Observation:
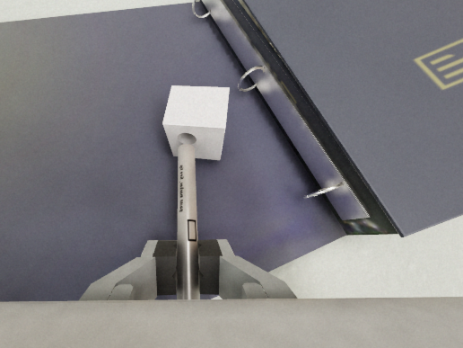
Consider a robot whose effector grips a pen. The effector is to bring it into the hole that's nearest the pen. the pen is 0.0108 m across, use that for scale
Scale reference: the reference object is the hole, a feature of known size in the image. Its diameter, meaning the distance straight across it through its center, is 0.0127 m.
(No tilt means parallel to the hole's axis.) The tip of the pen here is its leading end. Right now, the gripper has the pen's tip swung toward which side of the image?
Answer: Left

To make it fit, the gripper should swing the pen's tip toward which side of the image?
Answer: Right

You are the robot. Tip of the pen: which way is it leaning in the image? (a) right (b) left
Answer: b

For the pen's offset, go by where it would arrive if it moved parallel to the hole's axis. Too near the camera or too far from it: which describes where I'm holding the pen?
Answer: Too far from it.

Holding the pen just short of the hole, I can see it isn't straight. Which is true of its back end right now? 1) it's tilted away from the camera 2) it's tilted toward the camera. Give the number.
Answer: 2
